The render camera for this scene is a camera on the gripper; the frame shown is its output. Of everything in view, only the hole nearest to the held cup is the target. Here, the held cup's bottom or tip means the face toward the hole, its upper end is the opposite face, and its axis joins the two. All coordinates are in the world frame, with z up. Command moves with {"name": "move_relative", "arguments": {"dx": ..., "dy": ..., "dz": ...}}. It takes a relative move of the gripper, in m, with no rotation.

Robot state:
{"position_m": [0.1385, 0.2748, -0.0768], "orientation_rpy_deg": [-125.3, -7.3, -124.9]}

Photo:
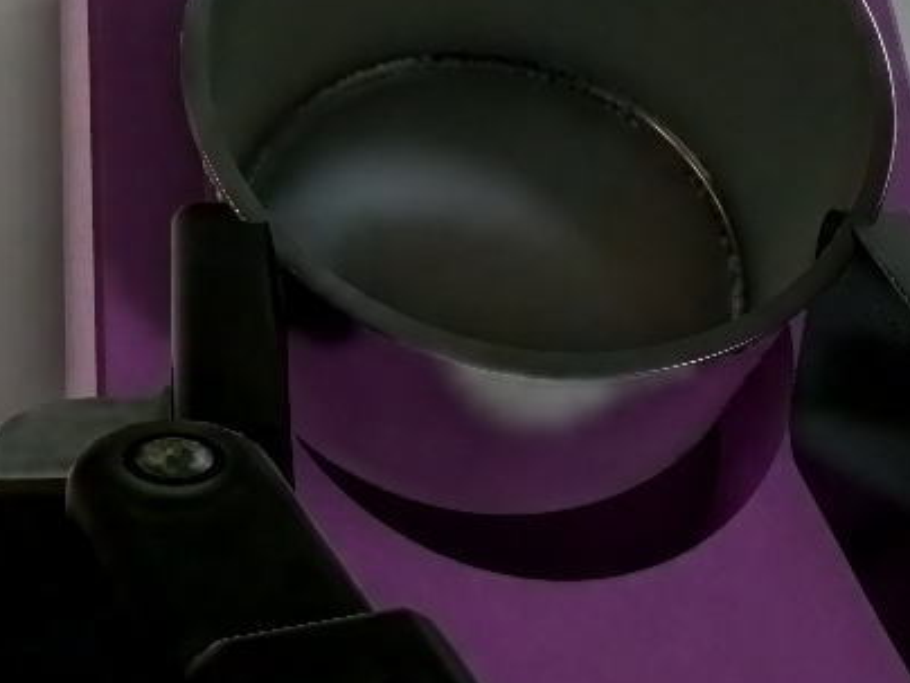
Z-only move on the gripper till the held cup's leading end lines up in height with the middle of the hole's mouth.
{"name": "move_relative", "arguments": {"dx": 0.0000, "dy": 0.0000, "dz": -0.0081}}
